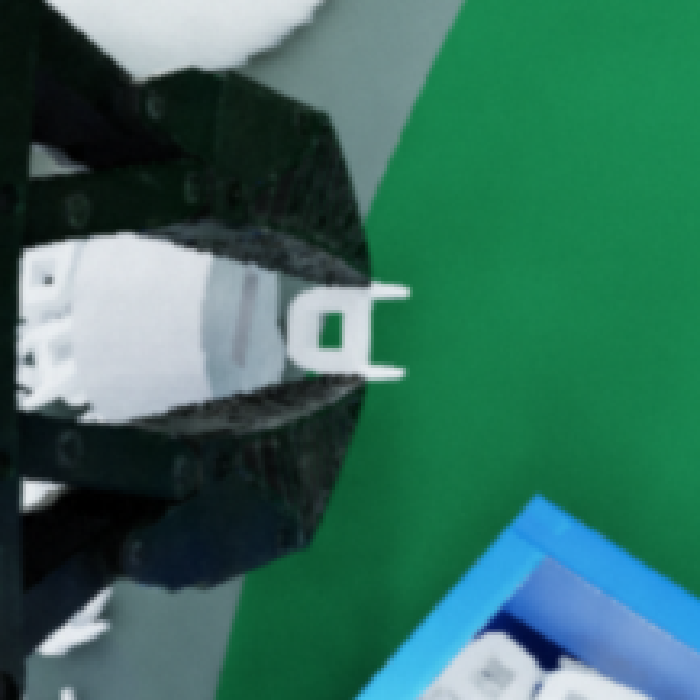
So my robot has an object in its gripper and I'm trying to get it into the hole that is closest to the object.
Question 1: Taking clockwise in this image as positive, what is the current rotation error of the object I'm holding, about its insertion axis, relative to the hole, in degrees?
-18°

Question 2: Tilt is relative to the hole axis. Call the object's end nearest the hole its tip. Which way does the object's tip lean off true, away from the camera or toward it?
Away

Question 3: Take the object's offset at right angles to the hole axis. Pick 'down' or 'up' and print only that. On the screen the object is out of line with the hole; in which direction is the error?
down

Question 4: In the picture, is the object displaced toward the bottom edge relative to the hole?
Yes

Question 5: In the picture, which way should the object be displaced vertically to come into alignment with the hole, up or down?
Up

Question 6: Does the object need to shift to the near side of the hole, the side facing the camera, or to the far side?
far
